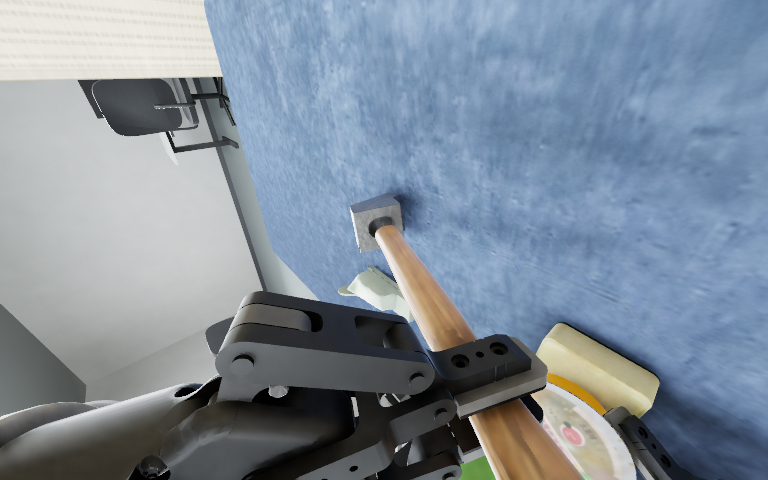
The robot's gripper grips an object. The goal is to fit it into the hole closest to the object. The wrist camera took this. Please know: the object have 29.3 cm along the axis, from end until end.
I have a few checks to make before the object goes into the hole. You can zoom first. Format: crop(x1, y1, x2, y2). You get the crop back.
crop(340, 200, 440, 300)
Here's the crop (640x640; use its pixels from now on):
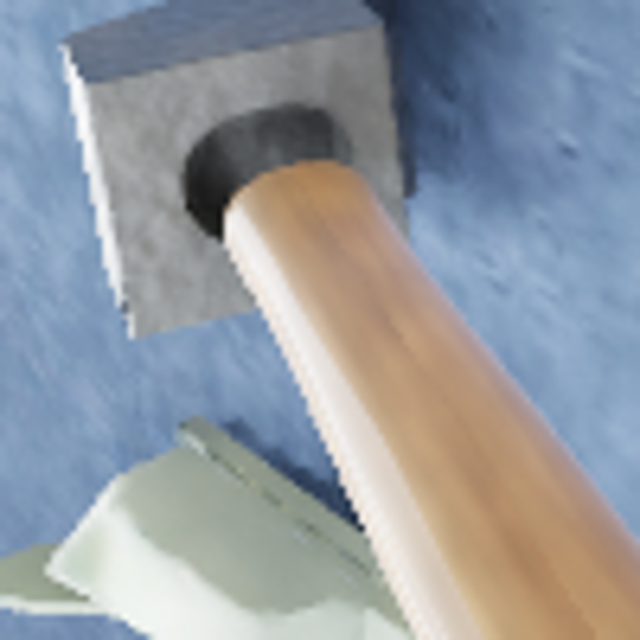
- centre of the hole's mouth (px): (269, 175)
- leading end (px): (298, 217)
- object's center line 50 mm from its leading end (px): (364, 326)
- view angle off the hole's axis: 22 degrees
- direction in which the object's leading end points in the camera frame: [-0.18, -0.34, 0.92]

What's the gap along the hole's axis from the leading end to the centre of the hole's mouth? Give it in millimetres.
Can't tell exactly at this size: about 0 to 24 mm. A closer look would settle it.
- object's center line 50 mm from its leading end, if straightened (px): (377, 331)
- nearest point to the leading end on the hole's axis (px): (290, 206)
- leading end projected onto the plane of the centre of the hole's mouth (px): (277, 186)

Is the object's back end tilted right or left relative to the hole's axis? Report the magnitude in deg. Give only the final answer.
left, 2 degrees

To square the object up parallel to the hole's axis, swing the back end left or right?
right

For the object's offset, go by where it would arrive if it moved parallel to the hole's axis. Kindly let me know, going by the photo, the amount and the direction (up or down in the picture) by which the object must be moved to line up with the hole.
Up, 2 mm
